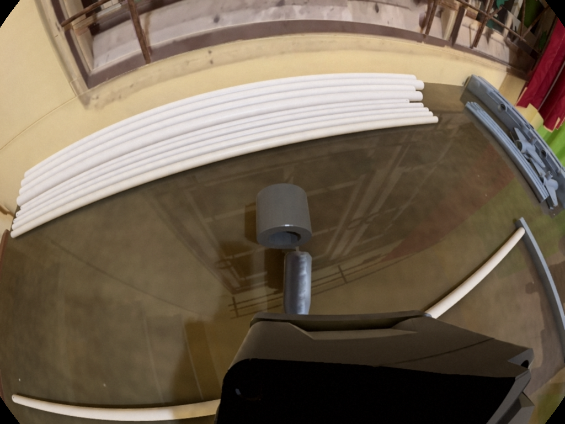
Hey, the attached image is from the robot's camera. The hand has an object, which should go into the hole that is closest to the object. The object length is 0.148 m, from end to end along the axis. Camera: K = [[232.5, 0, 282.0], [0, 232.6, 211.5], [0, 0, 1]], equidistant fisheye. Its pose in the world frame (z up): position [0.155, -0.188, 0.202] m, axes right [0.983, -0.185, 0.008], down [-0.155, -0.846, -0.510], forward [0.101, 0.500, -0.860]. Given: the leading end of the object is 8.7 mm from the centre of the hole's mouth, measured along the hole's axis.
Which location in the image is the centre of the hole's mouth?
(284, 238)
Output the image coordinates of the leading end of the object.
(298, 252)
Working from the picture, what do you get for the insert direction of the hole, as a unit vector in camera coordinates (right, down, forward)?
[-0.07, -0.86, 0.51]
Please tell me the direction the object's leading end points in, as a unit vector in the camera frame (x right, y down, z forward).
[0.03, -0.95, 0.30]
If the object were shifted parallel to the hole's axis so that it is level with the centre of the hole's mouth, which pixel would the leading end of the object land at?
(296, 240)
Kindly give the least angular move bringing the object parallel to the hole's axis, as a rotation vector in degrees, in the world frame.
[-13, 2, 5]
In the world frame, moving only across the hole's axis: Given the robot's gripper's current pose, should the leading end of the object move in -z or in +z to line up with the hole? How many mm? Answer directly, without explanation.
+z, 3 mm
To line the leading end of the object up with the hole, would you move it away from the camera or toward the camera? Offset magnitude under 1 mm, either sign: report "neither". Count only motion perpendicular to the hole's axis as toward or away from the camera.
toward
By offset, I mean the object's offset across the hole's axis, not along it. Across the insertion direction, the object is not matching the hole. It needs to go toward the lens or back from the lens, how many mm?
Toward the lens, 4 mm.
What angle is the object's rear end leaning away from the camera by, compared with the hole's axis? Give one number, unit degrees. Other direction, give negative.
13
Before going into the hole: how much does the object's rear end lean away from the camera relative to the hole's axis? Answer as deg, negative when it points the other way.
13
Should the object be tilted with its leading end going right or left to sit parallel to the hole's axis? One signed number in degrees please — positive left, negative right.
6
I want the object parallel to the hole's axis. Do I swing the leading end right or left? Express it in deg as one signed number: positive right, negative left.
-6
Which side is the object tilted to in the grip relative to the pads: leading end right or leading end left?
left
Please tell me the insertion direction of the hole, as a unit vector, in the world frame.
[0.12, 0.99, 0.00]
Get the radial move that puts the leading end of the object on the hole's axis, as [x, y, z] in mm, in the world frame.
[-8.0, 1.0, 3.4]
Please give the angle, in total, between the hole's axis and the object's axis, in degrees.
14 degrees
